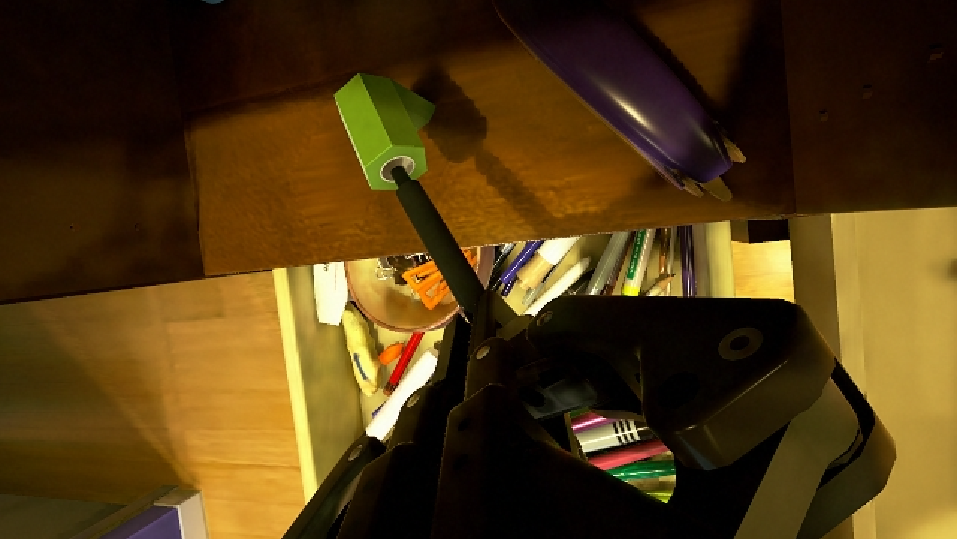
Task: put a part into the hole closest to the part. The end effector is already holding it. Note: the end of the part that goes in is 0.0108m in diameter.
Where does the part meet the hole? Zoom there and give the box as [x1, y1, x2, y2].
[320, 110, 470, 260]
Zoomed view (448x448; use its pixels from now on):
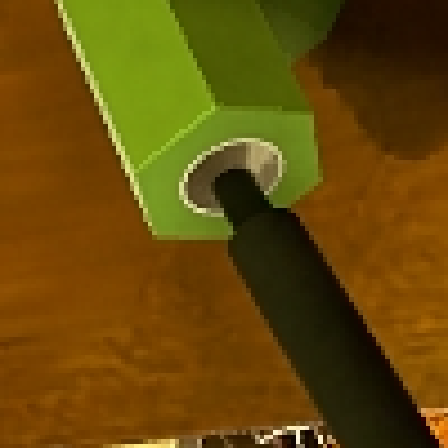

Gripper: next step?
Swing the part's rear end 5 degrees left, pivoting on its leading end. Then slide it straight in.
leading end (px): [231, 181]
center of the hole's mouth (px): [232, 177]
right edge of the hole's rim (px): [277, 158]
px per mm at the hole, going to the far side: 4.8
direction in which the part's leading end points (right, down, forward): [-0.48, -0.78, 0.39]

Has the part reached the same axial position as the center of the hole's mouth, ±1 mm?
yes
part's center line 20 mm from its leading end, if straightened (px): [284, 298]
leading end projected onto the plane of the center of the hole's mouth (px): [229, 178]
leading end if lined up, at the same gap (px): [233, 180]
